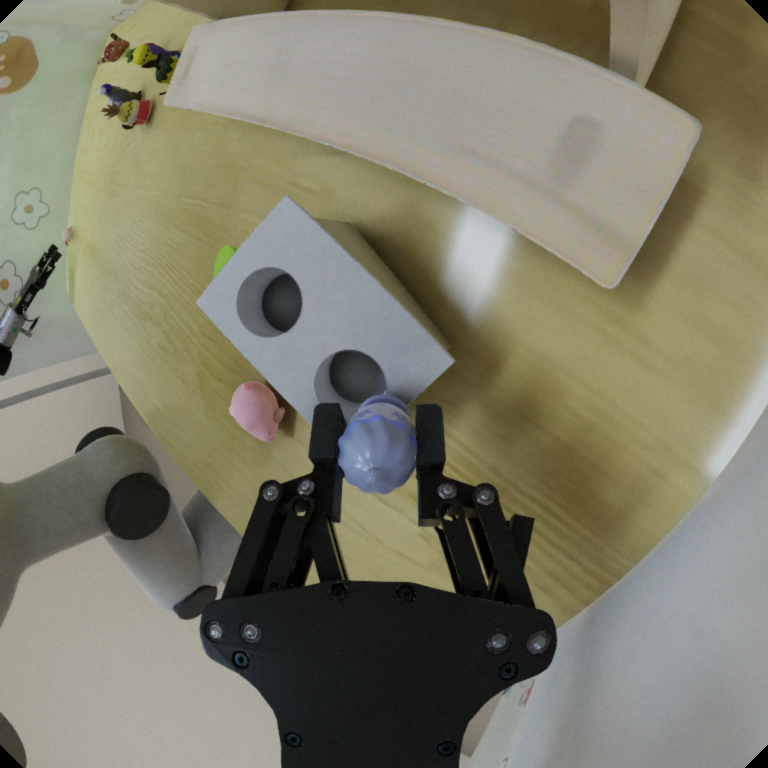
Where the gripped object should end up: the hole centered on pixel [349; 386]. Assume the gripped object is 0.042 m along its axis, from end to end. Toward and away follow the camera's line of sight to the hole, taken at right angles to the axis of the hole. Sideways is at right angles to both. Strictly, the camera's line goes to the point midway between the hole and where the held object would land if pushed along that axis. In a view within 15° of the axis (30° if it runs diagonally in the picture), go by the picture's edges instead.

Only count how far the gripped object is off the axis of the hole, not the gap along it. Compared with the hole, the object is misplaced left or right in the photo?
Right
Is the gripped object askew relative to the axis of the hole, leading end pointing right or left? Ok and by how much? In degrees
Left, 2°
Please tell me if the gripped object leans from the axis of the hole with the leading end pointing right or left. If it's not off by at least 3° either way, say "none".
none
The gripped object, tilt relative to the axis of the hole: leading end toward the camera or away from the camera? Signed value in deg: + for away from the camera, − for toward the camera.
-3
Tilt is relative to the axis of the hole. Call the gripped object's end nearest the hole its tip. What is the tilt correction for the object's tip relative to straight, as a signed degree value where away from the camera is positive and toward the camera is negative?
+3°
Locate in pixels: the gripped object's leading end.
[383, 420]
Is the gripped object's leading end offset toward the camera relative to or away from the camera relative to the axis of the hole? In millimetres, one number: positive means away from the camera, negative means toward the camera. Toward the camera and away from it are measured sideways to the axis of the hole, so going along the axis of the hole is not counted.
5.3
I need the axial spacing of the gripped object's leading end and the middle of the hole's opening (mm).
2.9 mm
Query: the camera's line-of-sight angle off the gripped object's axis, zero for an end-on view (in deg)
22°
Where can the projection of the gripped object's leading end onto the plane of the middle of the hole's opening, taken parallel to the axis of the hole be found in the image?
[384, 418]
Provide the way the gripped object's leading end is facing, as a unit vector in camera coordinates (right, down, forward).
[0.07, -0.27, 0.96]
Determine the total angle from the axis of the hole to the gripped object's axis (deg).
4°
